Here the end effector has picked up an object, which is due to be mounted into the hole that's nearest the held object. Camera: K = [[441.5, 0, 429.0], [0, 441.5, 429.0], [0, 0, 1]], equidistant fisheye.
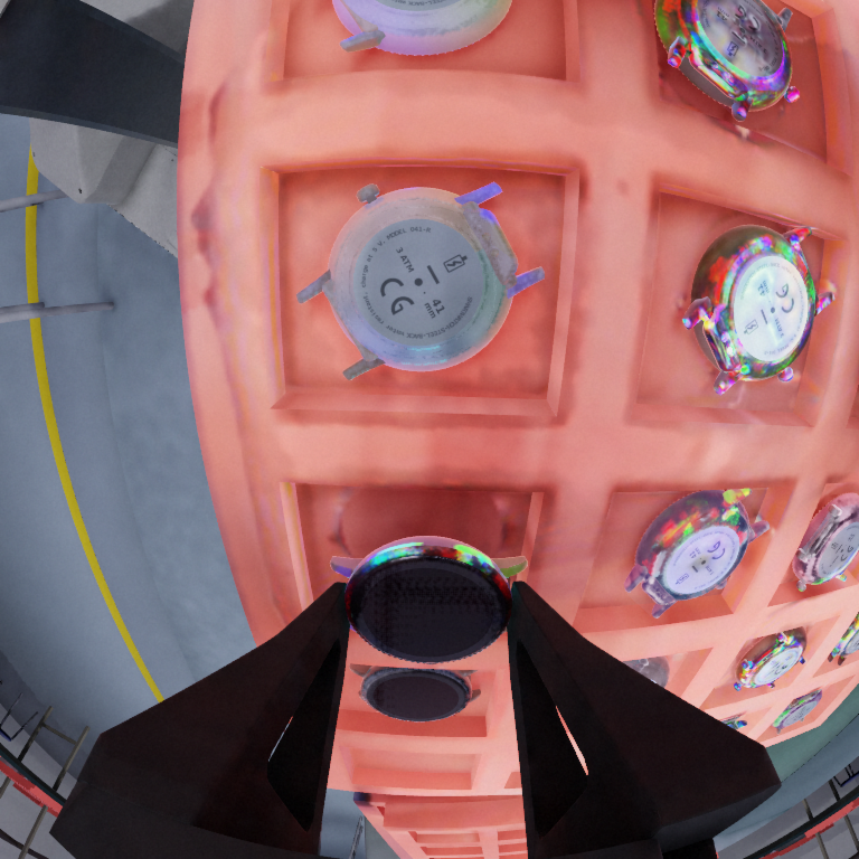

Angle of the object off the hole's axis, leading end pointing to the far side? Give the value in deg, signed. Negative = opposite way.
+2
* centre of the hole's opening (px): [408, 572]
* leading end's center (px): [429, 588]
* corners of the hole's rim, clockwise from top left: [276, 479], [544, 491], [515, 637], [305, 625]
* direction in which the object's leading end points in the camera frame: [0.03, -0.37, 0.93]
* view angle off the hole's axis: 42°
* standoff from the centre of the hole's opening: 6.1 mm
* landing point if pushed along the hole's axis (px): [430, 573]
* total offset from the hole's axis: 6.1 mm
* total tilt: 2°
